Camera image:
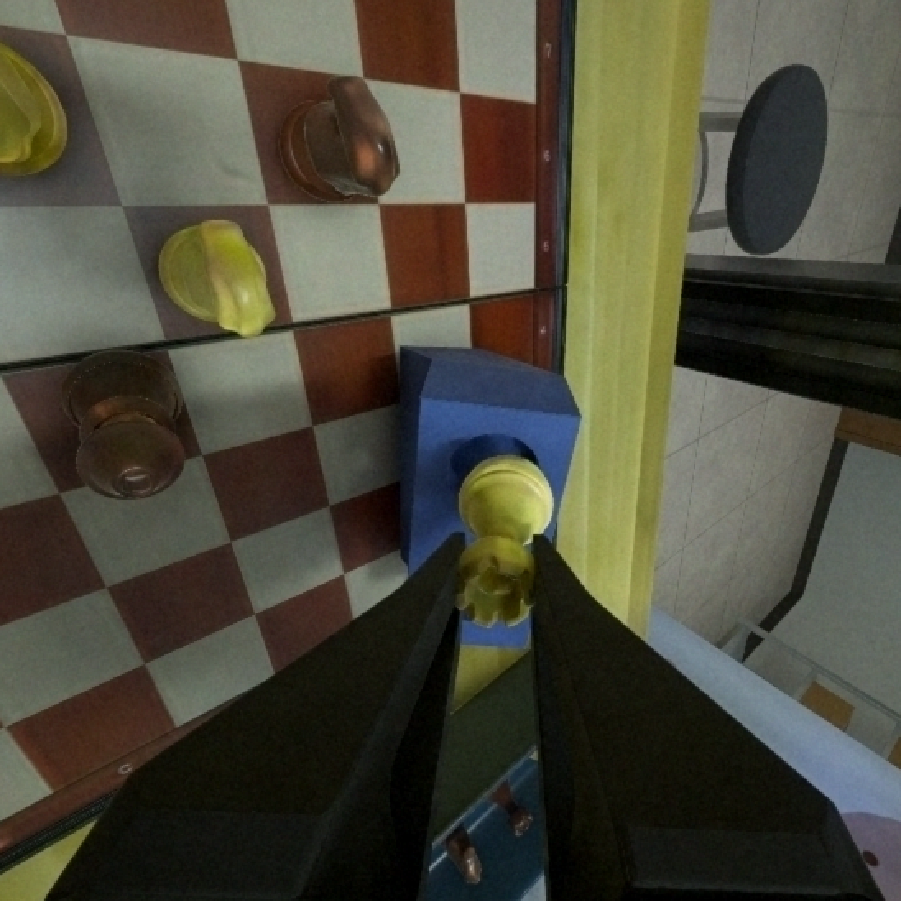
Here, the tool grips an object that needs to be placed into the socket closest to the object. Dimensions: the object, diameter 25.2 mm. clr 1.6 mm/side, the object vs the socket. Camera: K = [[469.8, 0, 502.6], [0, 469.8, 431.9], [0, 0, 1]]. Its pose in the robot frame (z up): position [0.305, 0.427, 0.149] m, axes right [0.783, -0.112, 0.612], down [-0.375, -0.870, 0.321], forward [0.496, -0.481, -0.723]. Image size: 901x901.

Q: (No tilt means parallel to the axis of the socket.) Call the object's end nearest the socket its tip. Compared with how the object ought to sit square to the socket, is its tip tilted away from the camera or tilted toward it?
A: Away from the camera

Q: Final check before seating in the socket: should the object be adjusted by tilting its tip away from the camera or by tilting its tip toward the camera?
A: It should be adjusted by tilting its tip 4° toward the camera.

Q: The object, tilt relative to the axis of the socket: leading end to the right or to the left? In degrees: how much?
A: right, 6°

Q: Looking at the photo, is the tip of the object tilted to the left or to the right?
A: To the right.

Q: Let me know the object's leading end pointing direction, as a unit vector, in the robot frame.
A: [0.66, -0.12, -0.75]

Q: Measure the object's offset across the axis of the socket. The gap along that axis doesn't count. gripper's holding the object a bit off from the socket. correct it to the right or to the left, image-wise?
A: to the left

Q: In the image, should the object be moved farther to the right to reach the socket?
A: No

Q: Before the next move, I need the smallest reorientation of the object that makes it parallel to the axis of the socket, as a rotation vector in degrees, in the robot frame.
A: [4, 5, 3]

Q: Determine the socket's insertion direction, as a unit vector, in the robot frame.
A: [0.59, -0.03, -0.81]

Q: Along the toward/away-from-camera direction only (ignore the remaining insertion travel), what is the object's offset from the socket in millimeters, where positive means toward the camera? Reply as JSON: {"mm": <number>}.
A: {"mm": 2}

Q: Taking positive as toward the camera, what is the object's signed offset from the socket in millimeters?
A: +2 mm
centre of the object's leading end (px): (507, 491)
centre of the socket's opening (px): (493, 475)
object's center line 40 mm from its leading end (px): (494, 590)
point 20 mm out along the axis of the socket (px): (495, 515)
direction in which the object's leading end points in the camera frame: [0.07, -0.38, 0.92]
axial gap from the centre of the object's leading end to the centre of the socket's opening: 12 mm
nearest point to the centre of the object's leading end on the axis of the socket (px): (494, 498)
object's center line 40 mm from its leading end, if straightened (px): (515, 602)
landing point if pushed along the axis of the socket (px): (505, 468)
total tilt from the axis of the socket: 7°
